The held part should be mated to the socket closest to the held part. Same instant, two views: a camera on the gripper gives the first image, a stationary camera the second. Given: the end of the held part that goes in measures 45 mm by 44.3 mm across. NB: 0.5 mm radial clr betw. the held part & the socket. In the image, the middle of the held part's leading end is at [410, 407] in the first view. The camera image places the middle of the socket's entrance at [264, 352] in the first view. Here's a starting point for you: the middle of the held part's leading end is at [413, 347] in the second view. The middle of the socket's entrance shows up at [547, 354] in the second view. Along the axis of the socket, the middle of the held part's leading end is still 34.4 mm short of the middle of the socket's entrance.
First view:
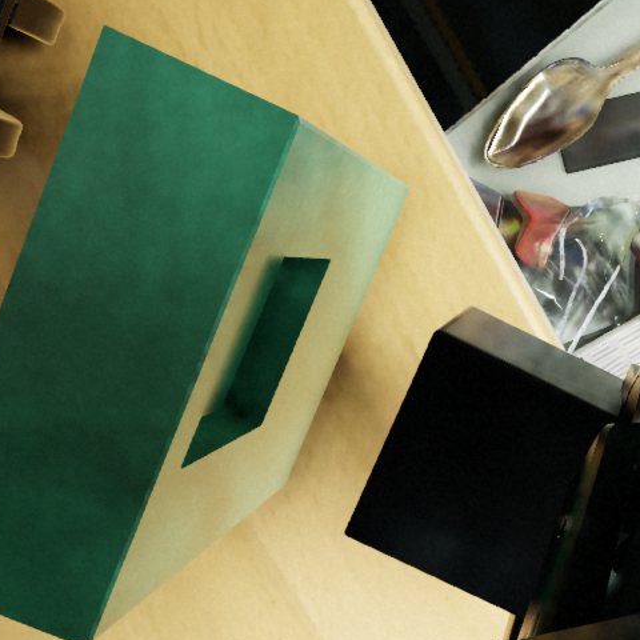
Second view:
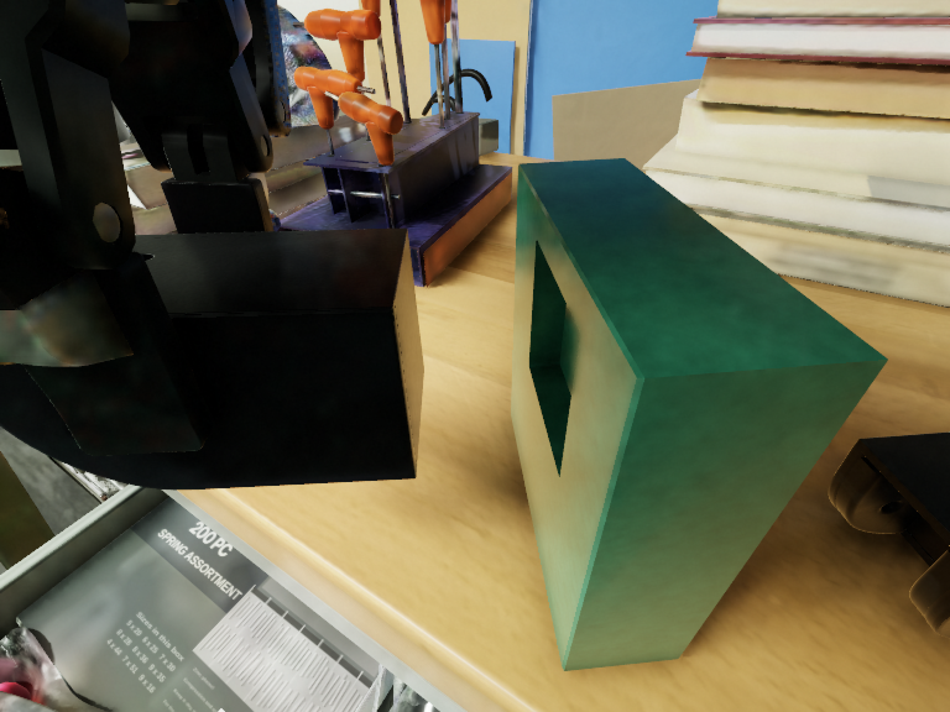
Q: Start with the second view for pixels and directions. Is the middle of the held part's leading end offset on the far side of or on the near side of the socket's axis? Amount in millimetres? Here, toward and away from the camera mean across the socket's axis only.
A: 8 mm to the near side
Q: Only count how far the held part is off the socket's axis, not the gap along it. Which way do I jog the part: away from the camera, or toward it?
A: away
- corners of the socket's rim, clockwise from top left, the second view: [536, 238], [580, 333], [559, 478], [528, 367]
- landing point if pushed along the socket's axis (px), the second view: [553, 336]
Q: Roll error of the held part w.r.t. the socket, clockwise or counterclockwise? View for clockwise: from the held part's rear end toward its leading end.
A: counterclockwise
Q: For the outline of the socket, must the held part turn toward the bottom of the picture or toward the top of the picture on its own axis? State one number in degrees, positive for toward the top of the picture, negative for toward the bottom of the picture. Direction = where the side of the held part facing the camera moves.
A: -4.0
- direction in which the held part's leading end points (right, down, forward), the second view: [1.00, -0.06, 0.03]
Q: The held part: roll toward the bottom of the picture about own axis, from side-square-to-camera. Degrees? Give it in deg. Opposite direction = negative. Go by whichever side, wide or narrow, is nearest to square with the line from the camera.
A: 32.6
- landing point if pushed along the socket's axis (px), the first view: [256, 339]
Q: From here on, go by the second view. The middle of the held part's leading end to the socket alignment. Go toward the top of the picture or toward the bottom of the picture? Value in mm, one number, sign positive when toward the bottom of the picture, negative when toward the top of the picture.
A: 4
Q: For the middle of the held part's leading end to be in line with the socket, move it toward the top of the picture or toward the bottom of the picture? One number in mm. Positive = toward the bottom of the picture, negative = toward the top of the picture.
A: 4
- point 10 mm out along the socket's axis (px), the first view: [307, 371]
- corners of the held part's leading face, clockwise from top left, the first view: [435, 327], [467, 302], [392, 465], [340, 535]
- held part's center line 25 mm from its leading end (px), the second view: [309, 352]
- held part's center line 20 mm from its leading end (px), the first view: [496, 447]
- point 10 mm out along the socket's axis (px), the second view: [510, 357]
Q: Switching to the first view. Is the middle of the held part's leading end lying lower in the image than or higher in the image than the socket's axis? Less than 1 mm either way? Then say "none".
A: higher
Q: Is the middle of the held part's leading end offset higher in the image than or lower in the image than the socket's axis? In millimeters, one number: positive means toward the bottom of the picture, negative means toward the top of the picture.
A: -2
